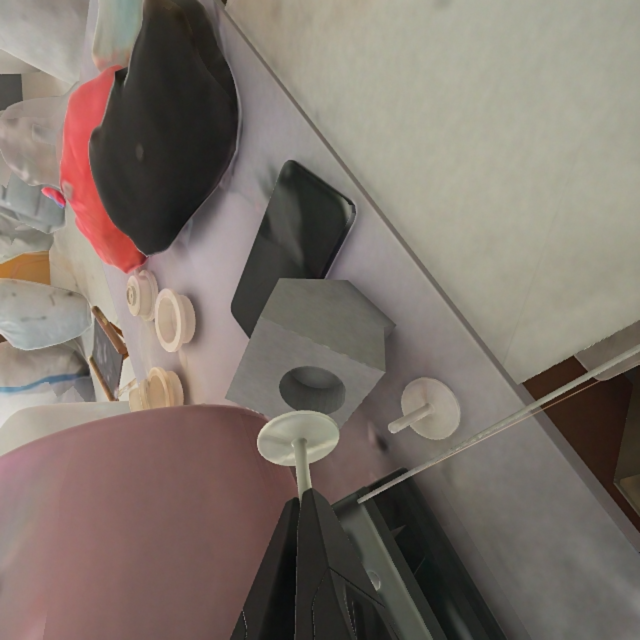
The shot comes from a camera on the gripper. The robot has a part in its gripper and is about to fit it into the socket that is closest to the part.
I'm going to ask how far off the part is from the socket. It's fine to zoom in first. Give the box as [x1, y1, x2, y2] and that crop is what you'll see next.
[170, 290, 430, 550]
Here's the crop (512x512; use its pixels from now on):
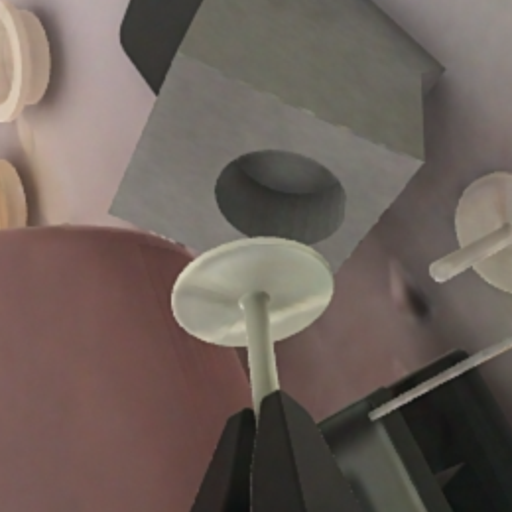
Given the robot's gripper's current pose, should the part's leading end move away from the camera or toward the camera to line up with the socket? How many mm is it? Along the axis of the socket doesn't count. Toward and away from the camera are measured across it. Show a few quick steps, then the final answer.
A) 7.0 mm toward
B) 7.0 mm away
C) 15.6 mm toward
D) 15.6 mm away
Leading end at [253, 290], socket at [280, 201]
Gap along the axis ≈ 34.1 mm
Pushed straight in, it lands at [277, 180]
Its miss has a component of 19.0 px toward the camera
Scale that way ≈ 2.73 px/mm
Offset = 19.0 / 2.73 = 7.0 mm
Answer: B
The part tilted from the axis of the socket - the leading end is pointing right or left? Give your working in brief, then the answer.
Leading end at [253, 290]
20 mm back along its center line: [264, 377]
If it were straight, that would be at [234, 376]
The difference has a component of 29.4 px right
At about 5.19 px/mm, that's 29.4 / 5.19 = 5.7 mm
Its tail end leans asin(5.7 / 20) = 17° that way, so its leading end points left
Answer: left
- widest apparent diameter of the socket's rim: 134 px
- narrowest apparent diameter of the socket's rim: 94 px
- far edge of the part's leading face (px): [243, 338]
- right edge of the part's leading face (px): [330, 288]
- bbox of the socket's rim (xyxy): [215, 150, 347, 246]
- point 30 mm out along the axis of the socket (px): [260, 296]
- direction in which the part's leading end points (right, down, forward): [-0.15, -0.56, 0.81]
